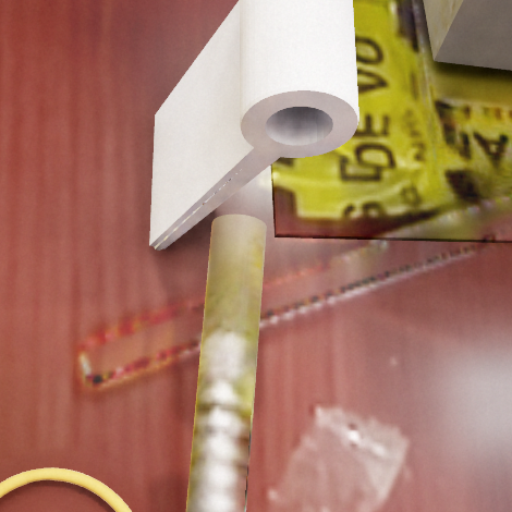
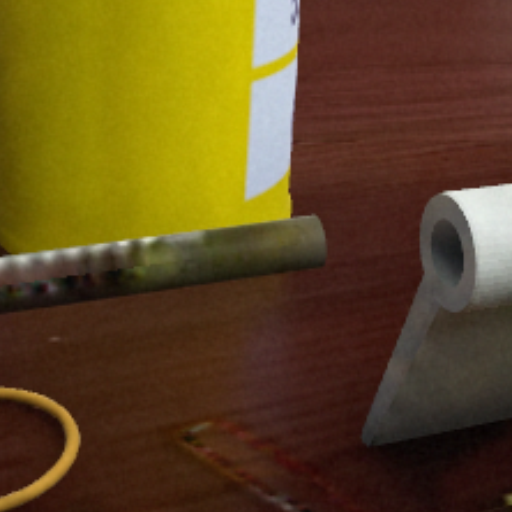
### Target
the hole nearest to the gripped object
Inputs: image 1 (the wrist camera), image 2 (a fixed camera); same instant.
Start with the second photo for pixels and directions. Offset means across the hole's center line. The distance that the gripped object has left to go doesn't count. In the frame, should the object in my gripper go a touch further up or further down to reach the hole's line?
down
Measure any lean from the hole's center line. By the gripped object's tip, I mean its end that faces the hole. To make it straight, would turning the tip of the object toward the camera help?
No
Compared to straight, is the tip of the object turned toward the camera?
Yes
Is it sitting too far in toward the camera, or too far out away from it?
Too far out away from it
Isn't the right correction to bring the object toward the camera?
Yes
